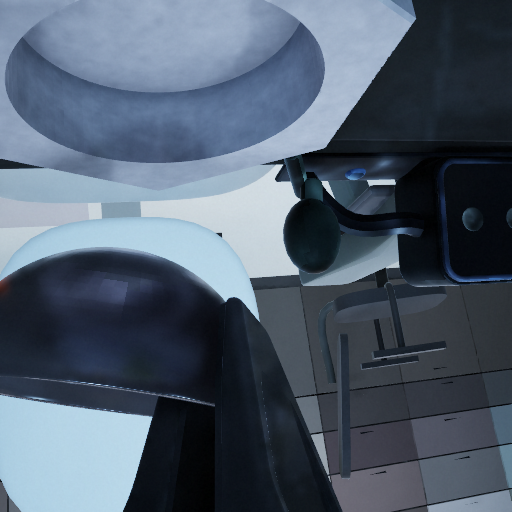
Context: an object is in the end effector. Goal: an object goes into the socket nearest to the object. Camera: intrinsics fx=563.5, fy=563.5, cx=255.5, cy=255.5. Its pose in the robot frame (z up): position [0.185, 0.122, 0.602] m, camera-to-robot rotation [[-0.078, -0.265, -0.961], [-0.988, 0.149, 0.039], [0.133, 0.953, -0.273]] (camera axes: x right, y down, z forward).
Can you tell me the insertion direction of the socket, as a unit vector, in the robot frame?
[0.00, 0.00, -1.00]

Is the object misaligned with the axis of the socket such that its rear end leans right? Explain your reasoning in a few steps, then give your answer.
Leading end at (134, 255)
20 mm back along its center line: (112, 364)
If it were straight, that would be at (142, 365)
The difference has a component of 29.7 px left
At about 5.95 px/mm, that's 29.7 / 5.95 = 5.0 mm
Its rear end leans asin(5.0 / 20) = 14° that way, so its leading end points right
Final answer: no

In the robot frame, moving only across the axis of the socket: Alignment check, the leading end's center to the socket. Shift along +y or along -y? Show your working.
Move right ≈ 8.8 mm, along [-0.22, -0.98, 0.00]
Move to the far side ≈ -22.4 mm, along [-0.98, 0.22, 0.00]
y: 8.8 × -0.98 + -22.4 × 0.22 = -13.6 mm
Final answer: -y

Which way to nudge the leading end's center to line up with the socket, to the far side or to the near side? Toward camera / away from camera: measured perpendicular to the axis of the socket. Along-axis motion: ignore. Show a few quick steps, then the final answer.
Leading end at (134, 255), socket at (172, 95)
Gap along the axis ≈ 18.9 mm
Pushed straight in, it lands at (126, 162)
Its miss has a component of 63.8 px to the far side
Scale that way ≈ 2.85 px/mm
Offset = 63.8 / 2.85 = 22.4 mm
Final answer: near side

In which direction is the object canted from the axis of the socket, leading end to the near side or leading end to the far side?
far side

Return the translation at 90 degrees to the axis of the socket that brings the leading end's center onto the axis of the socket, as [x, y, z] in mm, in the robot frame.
[19.9, -13.5, 0.0]

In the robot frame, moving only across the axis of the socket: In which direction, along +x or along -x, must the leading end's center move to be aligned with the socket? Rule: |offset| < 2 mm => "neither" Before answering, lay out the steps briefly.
Move right ≈ 8.8 mm, along [-0.22, -0.98, 0.00]
Move to the far side ≈ -22.4 mm, along [-0.98, 0.22, 0.00]
x: 8.8 × -0.22 + -22.4 × -0.98 = 20.0 mm
Final answer: +x

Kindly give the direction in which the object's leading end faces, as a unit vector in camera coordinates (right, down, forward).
[0.11, -0.93, 0.35]
